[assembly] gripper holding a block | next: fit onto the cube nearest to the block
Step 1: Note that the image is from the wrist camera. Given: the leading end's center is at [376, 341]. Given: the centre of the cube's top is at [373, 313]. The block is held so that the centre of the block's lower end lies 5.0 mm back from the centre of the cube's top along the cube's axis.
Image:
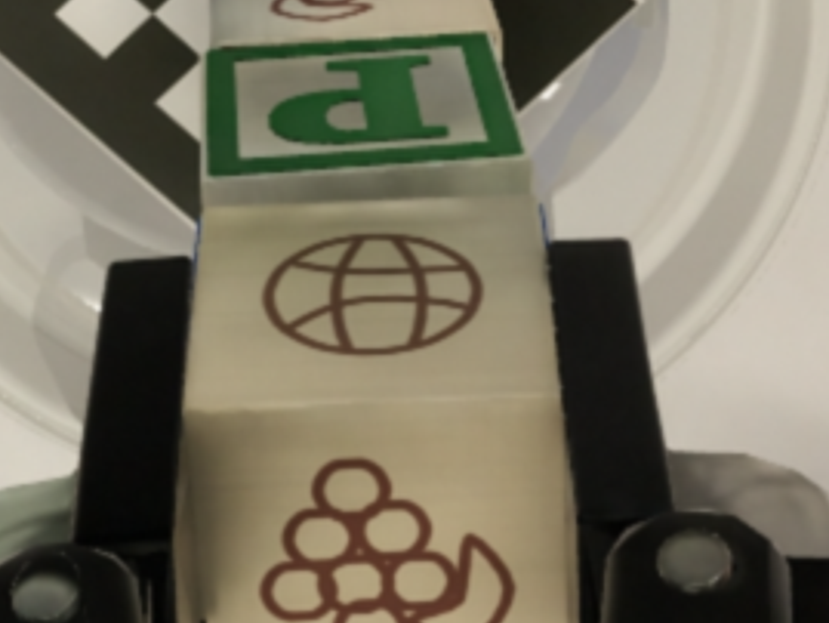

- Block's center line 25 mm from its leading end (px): [380, 524]
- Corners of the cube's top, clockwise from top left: [197, 177], [534, 153], [540, 443], [219, 468]
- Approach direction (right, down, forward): [-0.08, -0.33, 0.94]
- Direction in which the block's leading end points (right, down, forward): [-0.02, -0.40, 0.92]
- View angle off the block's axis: 34.2 degrees
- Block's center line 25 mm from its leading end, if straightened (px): [400, 504]
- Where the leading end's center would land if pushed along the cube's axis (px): [372, 313]
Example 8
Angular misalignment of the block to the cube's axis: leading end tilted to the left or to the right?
Right
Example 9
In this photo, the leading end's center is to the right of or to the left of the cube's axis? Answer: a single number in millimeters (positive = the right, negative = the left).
-0.2
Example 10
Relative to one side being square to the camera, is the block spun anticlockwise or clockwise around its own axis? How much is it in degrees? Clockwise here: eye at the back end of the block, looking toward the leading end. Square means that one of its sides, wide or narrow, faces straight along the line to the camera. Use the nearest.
Anticlockwise, 0.9 degrees
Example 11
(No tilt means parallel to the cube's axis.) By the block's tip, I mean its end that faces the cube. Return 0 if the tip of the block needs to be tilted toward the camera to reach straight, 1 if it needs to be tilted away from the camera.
1
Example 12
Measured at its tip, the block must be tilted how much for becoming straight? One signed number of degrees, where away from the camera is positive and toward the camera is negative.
+3.6°
